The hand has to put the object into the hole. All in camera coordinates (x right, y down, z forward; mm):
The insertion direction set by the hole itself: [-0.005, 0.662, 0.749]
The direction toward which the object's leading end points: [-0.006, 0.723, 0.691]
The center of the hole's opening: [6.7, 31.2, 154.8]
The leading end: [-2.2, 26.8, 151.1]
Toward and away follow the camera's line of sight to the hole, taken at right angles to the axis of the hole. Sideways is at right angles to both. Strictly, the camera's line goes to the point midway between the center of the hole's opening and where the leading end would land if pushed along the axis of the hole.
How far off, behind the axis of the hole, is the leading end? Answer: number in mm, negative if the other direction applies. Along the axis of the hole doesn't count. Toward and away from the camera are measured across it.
0.5

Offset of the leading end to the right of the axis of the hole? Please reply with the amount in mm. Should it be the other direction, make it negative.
-9.0

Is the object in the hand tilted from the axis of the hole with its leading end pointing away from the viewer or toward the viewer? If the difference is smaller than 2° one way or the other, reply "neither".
Toward
